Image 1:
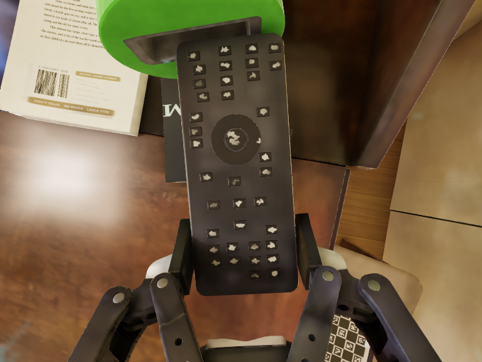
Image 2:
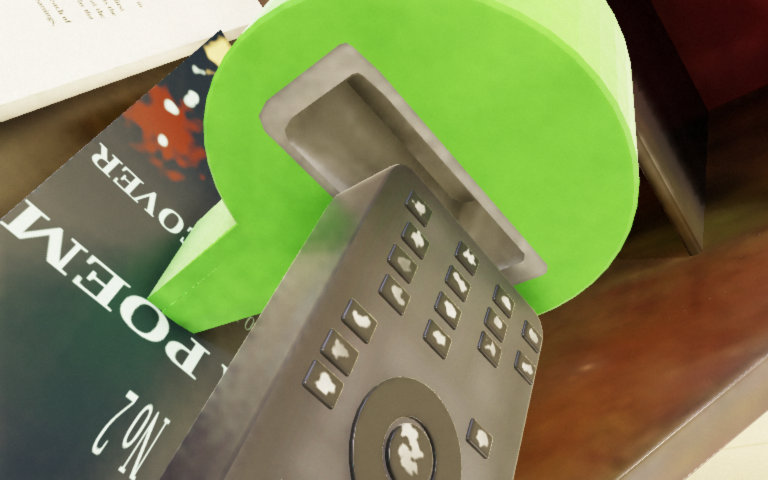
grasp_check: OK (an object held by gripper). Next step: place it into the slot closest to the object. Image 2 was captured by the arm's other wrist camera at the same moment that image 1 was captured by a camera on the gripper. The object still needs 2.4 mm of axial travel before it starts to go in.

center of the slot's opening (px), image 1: [197, 43]
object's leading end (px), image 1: [229, 45]
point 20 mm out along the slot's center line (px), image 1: [201, 78]
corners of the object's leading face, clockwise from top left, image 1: [177, 41], [279, 30], [276, 48], [188, 57]
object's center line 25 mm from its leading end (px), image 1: [233, 90]
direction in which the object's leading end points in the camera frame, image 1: [-0.07, -1.00, -0.06]
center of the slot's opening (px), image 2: [406, 196]
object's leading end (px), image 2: [442, 257]
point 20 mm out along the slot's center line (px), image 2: [386, 259]
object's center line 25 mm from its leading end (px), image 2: [411, 338]
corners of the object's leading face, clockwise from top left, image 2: [338, 194], [407, 158], [543, 317], [470, 336]
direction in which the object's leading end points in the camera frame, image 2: [0.33, -0.67, 0.66]
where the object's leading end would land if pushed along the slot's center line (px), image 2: [444, 250]
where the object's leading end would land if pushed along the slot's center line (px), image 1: [229, 41]

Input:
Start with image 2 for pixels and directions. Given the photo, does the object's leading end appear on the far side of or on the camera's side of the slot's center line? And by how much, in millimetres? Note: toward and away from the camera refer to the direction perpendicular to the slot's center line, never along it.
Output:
13.8 mm to the far side

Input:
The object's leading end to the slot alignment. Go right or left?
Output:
left

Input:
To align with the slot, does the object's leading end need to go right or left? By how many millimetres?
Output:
11.9 mm left

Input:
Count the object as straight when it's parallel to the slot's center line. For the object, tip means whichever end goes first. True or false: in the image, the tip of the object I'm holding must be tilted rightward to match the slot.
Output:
False

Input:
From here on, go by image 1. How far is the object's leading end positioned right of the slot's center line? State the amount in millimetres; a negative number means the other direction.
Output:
18.1

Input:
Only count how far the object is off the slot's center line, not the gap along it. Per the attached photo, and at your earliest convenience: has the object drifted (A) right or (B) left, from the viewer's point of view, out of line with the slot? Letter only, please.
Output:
A
